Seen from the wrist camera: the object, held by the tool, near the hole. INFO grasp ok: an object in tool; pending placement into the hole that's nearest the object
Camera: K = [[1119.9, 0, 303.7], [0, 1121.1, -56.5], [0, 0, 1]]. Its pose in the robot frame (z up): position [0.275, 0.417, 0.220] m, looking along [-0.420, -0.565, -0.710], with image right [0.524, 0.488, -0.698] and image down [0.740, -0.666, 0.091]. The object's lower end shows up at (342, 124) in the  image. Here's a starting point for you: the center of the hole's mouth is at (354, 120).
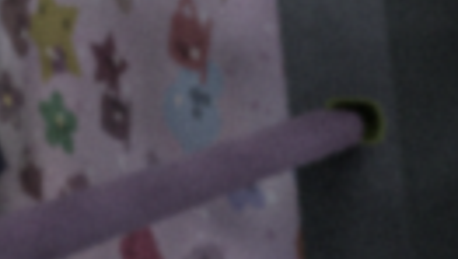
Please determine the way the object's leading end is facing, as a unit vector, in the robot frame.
[-0.06, -0.07, -1.00]
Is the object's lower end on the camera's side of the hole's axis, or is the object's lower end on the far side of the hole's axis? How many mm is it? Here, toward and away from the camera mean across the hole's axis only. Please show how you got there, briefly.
Leading end at (342, 124), hole at (354, 120)
Gap along the axis ≈ 1.9 mm
Pushed straight in, it lands at (348, 122)
Its miss has a component of 5.9 px away from the camera
Scale that way ≈ 3.11 px/mm
Offset = 5.9 / 3.11 = 1.9 mm
Answer: Far side, 1.9 mm
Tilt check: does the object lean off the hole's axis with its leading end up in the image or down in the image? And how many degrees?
Up, 1°
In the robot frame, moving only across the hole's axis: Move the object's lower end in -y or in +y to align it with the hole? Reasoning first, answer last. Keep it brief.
Move down in the image ≈ -0.1 mm, along [0.92, -0.40, 0.00]
Move away from the camera ≈ -1.9 mm, along [-0.40, -0.92, 0.00]
y: -0.1 × -0.4 + -1.9 × -0.92 = 1.8 mm
Answer: +y
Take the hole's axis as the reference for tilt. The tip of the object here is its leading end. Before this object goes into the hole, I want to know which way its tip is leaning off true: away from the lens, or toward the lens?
Away from the lens
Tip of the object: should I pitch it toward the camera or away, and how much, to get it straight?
Toward, 5°
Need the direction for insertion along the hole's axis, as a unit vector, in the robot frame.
[0.00, 0.00, -1.00]
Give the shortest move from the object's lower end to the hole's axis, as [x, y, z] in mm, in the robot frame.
[0.6, 1.8, 0.0]
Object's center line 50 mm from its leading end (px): (187, 179)
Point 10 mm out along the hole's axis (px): (324, 129)
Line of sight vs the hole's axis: 44°
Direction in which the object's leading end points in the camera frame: [0.63, -0.09, 0.77]
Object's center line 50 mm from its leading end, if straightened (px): (172, 176)
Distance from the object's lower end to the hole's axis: 1.9 mm
